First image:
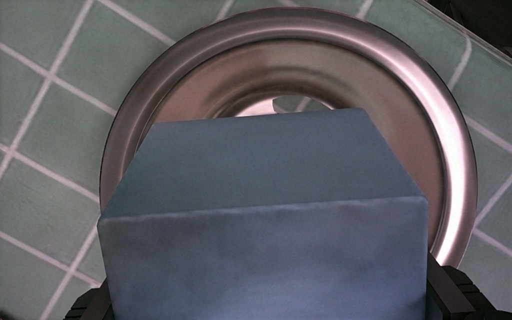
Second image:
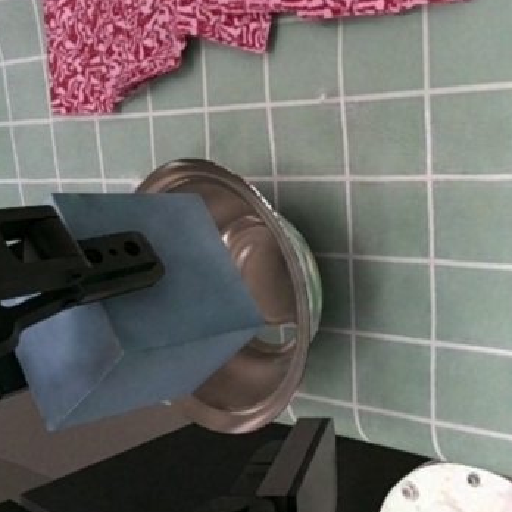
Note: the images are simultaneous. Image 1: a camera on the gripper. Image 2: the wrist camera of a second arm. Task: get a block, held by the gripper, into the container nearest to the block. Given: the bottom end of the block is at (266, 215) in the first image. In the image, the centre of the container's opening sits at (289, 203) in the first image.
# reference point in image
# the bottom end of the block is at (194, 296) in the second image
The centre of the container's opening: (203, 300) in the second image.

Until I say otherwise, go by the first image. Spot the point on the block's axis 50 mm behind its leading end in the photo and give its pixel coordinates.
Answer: (271, 303)

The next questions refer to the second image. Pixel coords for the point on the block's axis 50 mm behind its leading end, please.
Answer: (93, 310)

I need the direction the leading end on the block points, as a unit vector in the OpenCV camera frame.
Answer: [0.56, -0.11, 0.82]

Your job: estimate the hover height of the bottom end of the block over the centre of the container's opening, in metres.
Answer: 0.011 m

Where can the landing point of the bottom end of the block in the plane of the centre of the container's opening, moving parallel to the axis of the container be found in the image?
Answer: (212, 292)

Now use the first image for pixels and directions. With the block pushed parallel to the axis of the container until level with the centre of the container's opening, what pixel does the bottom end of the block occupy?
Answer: (265, 203)

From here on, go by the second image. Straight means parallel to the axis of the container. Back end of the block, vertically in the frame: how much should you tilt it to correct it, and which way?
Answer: 5°, down

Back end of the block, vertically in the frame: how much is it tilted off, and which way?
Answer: 5°, up

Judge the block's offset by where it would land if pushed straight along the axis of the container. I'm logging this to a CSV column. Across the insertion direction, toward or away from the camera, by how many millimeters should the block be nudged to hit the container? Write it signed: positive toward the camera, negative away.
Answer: -8

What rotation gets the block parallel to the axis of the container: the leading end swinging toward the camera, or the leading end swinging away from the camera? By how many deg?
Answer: Away, 1°

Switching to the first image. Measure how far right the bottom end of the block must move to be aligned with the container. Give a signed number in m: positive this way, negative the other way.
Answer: 0.008
